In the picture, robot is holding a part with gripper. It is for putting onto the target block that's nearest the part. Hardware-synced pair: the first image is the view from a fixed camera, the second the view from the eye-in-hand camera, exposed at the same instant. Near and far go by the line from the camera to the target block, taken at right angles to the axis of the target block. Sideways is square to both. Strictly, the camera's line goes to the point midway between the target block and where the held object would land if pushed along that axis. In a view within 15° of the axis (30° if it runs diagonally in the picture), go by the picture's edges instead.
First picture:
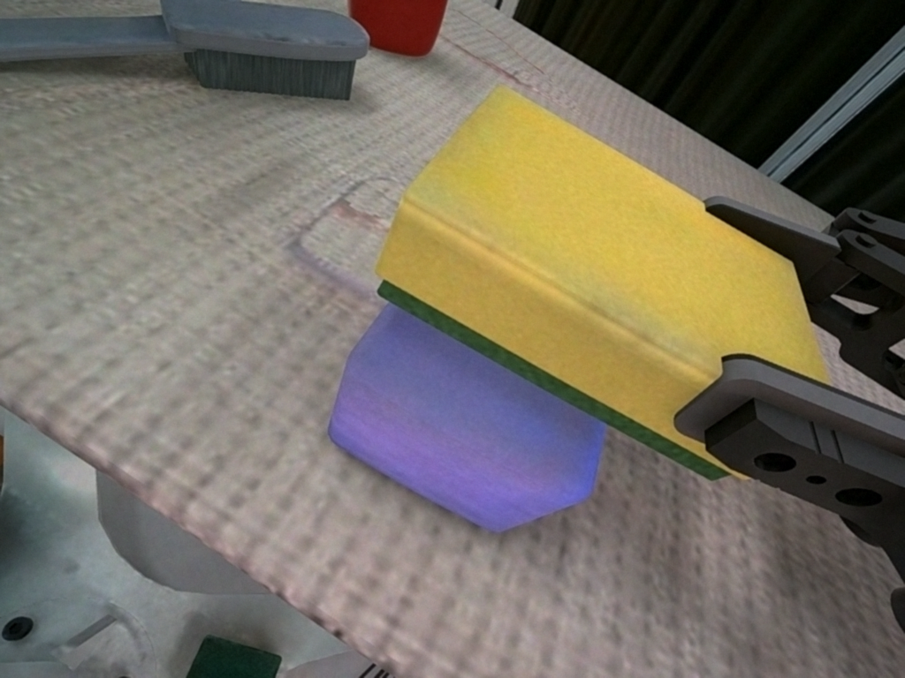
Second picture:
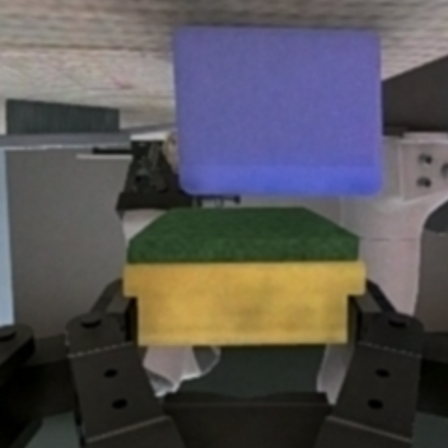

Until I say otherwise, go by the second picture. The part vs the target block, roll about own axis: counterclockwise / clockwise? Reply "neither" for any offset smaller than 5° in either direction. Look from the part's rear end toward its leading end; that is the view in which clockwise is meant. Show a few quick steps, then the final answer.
Across its leading end, its midline runs from (153, 219) to (326, 217)
Matched to the target block, that would run from (152, 220) to (325, 217)
So it's rolled about 2° counterclockwise
So: neither
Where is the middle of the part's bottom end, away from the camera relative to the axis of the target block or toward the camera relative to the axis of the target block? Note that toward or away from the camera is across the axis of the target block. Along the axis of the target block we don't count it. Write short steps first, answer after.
The second picture: leading end at (239, 218), target block at (272, 190)
The first picture: leading end at (569, 304), target block at (511, 337)
Let g be the gap along the axis, d the offset away from the second picture's camera, and s the offset to the right in the second picture
s ≈ -12.9 mm
In the second picture it looks 11.0 mm out along the axis: 1.0 g - 0.06 d = 11.0
In the first picture it looks 7.3 mm across the axis (right is positive): -0.96 d + 0.28 s = 7.3
Solving: g = 10.3 mm, d = -11.4 mm
So: toward
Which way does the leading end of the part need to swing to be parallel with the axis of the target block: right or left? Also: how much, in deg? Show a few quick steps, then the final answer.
Leading end at (239, 218)
20 mm back along its center line: (240, 269)
If it were straight, that would be at (239, 269)
The difference has a component of 1.2 px right
At about 2.55 px/mm, that's 1.2 / 2.55 = 0.5 mm
Its rear end leans asin(0.5 / 20) = 1° that way, so its leading end points left
So: 1° right
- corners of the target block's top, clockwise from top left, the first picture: (454, 222), (624, 324), (593, 504), (345, 357)
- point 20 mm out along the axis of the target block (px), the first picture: (546, 293)
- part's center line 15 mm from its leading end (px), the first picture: (600, 270)
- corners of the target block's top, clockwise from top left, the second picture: (191, 185), (332, 186), (387, 198), (184, 196)
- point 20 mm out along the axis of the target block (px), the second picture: (271, 238)
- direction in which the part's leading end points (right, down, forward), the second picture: [-0.01, -1.00, -0.08]
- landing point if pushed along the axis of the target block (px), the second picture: (240, 192)
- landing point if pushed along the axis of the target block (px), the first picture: (551, 325)
